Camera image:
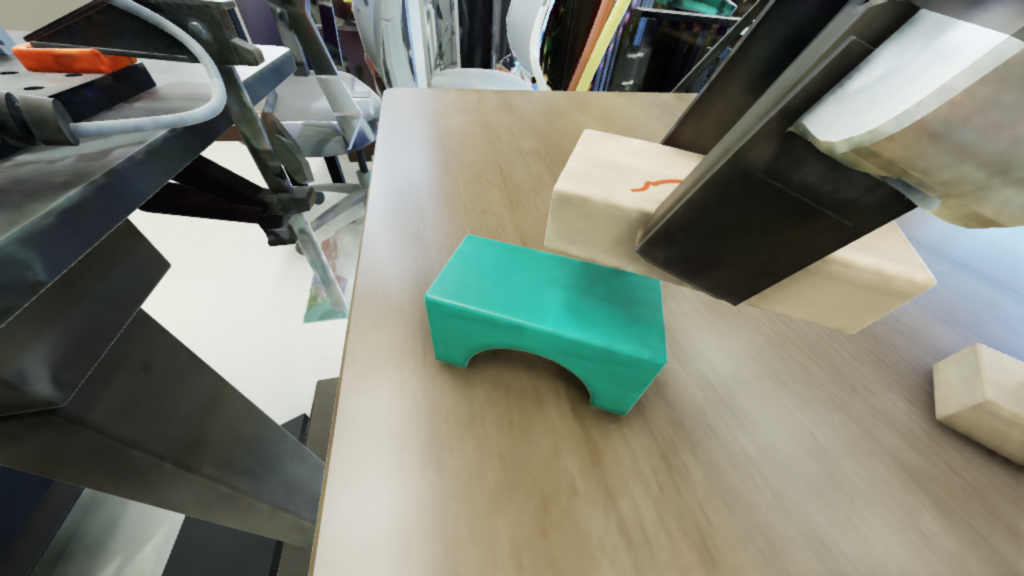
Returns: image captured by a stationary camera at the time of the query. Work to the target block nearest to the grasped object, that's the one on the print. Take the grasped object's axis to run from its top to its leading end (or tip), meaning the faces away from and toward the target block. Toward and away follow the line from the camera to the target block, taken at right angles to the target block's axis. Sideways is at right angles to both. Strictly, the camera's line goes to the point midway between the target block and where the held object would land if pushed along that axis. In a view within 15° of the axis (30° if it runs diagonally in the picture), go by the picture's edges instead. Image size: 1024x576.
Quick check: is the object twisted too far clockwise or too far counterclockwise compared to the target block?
clockwise

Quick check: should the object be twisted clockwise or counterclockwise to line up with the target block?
counterclockwise

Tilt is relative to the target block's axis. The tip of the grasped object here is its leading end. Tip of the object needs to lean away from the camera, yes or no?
No

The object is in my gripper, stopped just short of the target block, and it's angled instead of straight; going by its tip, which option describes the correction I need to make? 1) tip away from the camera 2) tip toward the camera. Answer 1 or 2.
2

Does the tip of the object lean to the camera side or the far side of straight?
It leans to the far side, by 5°.

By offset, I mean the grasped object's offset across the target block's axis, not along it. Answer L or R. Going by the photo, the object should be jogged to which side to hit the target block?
L
